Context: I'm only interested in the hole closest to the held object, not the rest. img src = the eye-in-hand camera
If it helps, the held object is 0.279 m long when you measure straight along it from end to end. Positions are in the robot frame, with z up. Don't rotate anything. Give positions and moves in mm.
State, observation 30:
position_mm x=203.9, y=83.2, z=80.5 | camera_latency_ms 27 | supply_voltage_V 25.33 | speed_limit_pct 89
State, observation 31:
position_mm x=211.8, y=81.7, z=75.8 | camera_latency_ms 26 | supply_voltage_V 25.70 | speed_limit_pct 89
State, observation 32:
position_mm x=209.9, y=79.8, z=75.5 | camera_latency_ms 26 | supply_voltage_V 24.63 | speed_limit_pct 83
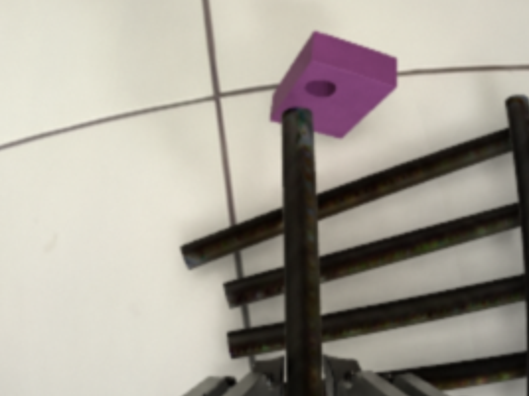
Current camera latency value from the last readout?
26 ms
